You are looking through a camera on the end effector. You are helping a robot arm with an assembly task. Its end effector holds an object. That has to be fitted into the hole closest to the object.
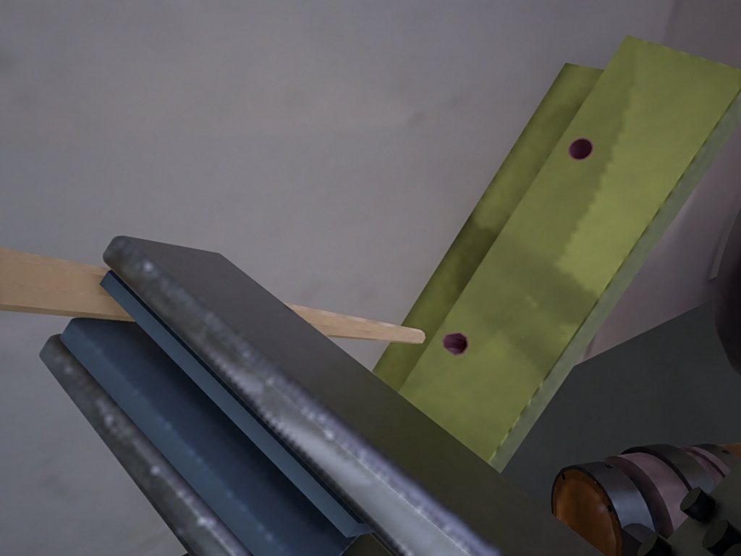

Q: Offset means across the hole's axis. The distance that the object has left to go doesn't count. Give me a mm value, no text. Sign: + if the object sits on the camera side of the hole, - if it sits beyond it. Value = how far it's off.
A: -5.0
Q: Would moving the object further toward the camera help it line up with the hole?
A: Yes
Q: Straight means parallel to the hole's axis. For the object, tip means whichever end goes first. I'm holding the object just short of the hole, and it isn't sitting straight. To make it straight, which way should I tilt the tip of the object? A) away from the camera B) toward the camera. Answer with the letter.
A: B
